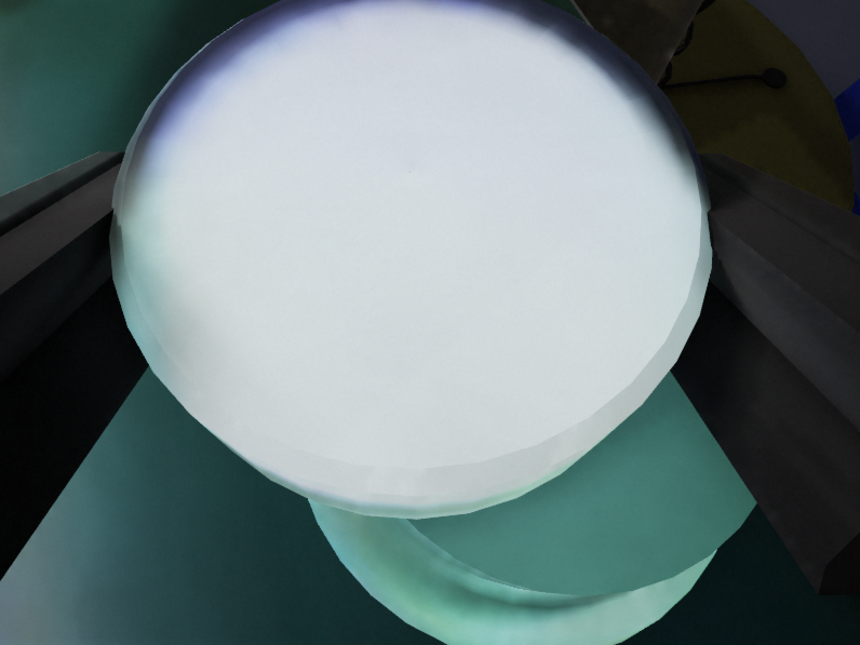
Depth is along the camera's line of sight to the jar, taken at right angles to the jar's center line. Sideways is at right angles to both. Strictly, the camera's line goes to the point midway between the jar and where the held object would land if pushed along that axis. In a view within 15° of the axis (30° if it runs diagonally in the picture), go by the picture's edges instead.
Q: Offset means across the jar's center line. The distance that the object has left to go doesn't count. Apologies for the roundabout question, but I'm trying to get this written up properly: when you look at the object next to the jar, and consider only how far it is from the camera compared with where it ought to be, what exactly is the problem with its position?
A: It's too far from the camera
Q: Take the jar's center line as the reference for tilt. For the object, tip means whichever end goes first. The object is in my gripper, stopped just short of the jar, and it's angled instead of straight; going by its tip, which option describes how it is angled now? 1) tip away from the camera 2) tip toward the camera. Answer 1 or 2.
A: 2
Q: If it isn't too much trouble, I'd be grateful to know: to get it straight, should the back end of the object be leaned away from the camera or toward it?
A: Toward
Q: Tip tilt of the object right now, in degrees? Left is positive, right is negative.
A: -2°
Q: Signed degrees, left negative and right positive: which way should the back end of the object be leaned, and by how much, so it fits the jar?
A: +2°
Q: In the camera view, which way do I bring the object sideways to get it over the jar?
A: To the right
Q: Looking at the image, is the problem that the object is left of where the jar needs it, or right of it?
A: It's left of it.
